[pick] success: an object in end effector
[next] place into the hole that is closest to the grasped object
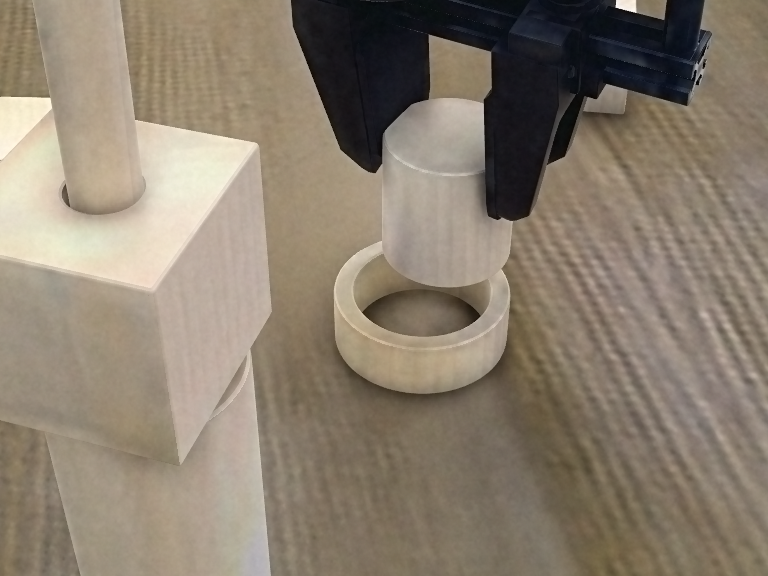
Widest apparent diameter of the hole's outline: 139 px
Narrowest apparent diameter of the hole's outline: 90 px
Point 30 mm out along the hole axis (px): (425, 185)

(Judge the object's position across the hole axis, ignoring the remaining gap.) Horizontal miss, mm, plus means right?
5 mm
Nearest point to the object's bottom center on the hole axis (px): (423, 242)
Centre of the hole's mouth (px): (422, 288)

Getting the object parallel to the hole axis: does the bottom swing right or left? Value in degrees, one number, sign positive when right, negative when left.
0
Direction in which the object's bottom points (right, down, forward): [-0.01, 0.75, 0.66]

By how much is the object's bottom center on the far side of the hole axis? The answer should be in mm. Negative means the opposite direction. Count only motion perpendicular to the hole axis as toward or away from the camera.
-1
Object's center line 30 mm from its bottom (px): (451, 137)
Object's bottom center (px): (445, 245)
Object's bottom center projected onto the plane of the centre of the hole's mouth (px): (443, 291)
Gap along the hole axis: 14 mm
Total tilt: 1°
